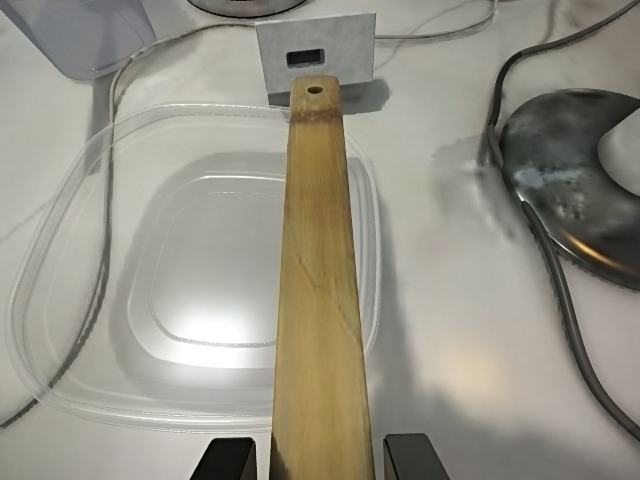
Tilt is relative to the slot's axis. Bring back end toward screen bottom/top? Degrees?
Toward screen top, 12°

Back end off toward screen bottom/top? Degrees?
Toward screen bottom, 12°

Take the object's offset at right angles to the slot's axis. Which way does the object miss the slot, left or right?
left

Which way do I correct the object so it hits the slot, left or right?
right

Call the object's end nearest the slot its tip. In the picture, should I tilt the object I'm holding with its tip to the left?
Yes

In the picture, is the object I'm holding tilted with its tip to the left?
No

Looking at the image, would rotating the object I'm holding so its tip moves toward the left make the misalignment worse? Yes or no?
No

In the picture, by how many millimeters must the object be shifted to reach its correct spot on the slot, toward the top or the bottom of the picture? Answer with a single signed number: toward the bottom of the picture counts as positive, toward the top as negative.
-2 mm

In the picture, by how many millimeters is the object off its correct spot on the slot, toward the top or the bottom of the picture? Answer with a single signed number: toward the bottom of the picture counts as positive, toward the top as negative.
+2 mm

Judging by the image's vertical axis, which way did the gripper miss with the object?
Down
